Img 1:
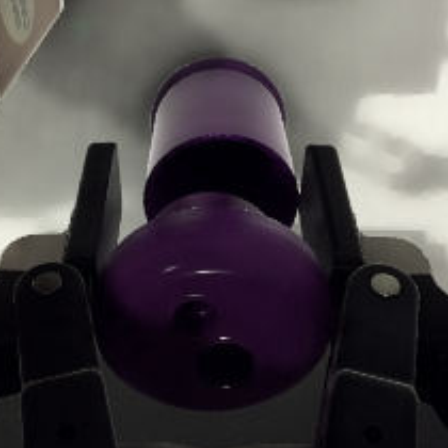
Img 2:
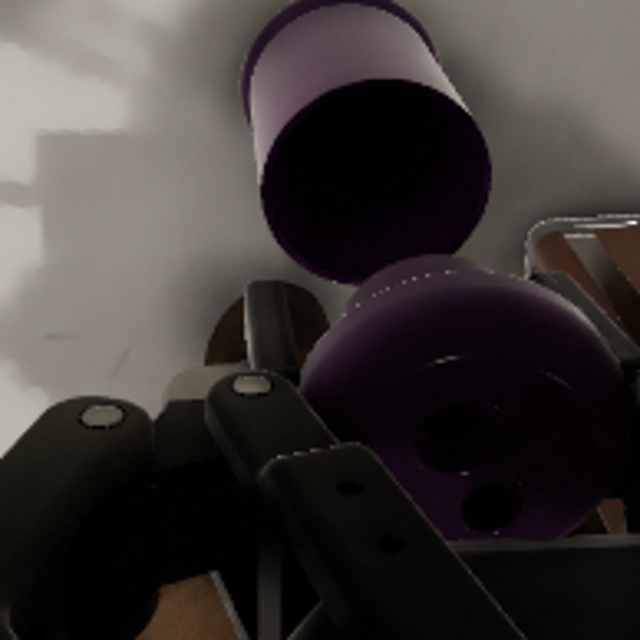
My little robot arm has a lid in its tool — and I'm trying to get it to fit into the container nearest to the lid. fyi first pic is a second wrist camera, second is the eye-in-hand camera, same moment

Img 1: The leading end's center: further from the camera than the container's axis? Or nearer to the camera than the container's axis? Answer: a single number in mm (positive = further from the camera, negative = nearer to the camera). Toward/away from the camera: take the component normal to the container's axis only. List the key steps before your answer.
Img 1: leading end at (209, 247), container at (220, 204)
Img 2: leading end at (428, 334), container at (376, 187)
Let g be the gap along the axis, d the offset away from img 1's camera, and s the offset to the right in img 1
s ≈ -3.0 mm
In img 1 it looks 9.6 mm out along the axis: 0.54 g + 0.84 d + 0.01 s = 9.6
In img 2 it looks 24.4 mm out along the axis: 0.48 g - 0.83 d - 0.28 s = 24.4
Solving: g = 32.6 mm, d = -9.5 mm
So: -9.5
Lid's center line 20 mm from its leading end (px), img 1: (212, 309)
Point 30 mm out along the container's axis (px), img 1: (223, 273)
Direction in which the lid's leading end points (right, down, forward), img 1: [0.00, -0.53, 0.85]
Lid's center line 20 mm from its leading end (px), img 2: (455, 418)
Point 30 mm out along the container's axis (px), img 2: (408, 274)
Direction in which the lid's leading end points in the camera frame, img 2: [-0.05, -0.41, 0.91]
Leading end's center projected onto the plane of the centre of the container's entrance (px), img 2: (391, 232)
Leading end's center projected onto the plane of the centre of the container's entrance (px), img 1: (209, 173)
